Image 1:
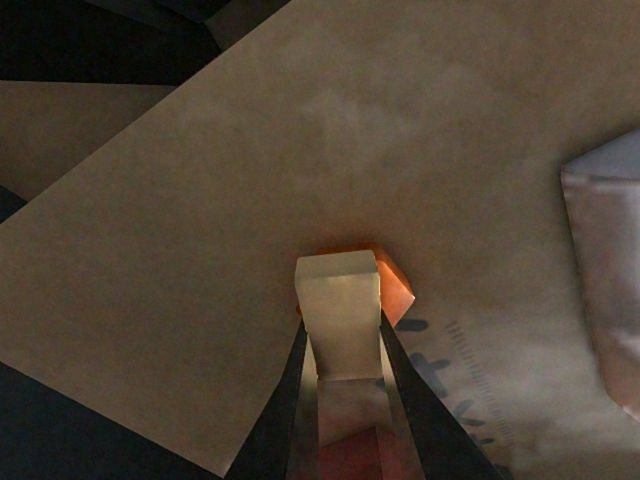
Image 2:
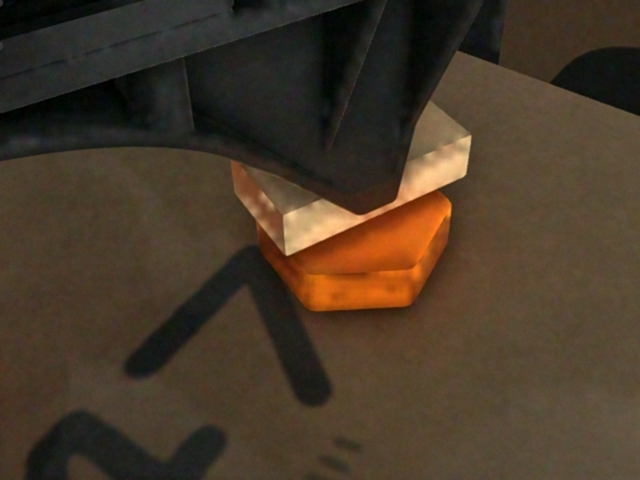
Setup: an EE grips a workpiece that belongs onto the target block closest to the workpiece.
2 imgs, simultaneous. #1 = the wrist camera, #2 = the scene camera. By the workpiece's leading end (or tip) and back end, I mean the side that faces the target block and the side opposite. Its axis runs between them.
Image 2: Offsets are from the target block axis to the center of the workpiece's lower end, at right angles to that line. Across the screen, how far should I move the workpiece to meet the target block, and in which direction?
0.8 mm to the right

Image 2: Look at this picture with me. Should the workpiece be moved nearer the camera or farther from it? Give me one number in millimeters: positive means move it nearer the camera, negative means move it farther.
+5.8 mm

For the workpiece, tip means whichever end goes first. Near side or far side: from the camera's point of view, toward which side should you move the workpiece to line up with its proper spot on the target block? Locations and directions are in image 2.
Near side
